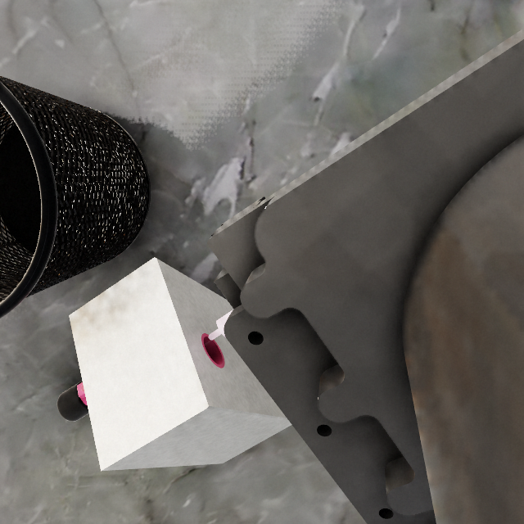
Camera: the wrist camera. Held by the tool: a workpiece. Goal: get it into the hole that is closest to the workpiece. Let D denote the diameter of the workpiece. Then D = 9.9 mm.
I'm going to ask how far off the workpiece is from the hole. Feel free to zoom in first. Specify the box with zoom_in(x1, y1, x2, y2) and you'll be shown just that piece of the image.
zoom_in(170, 290, 270, 390)
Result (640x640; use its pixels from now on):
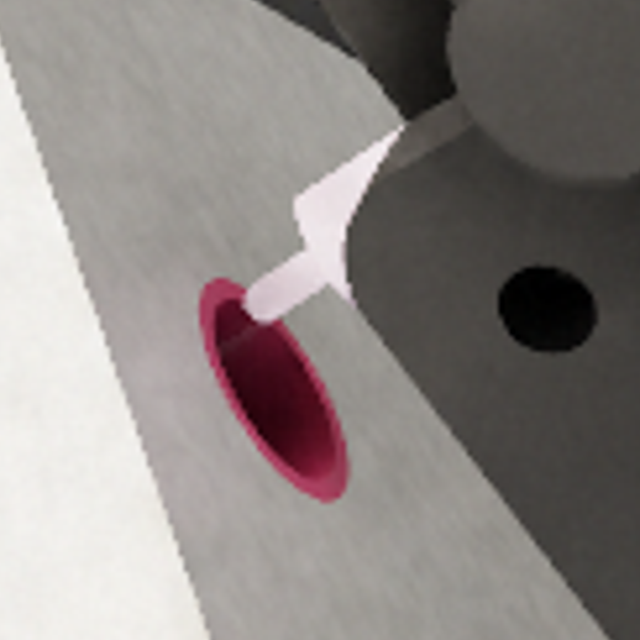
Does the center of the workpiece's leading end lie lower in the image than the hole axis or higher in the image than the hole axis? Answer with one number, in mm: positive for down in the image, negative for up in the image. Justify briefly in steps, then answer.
Leading end at (248, 311), hole at (275, 388)
Gap along the axis ≈ 1.2 mm
Pushed straight in, it lands at (231, 322)
Its miss has a component of 79.2 px up in the image
Scale that way ≈ 17.72 px/mm
Offset = 79.2 / 17.72 = 4.5 mm
Final answer: -4.5
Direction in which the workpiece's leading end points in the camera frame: [-0.82, 0.55, 0.13]
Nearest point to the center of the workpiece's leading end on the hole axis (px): (292, 378)
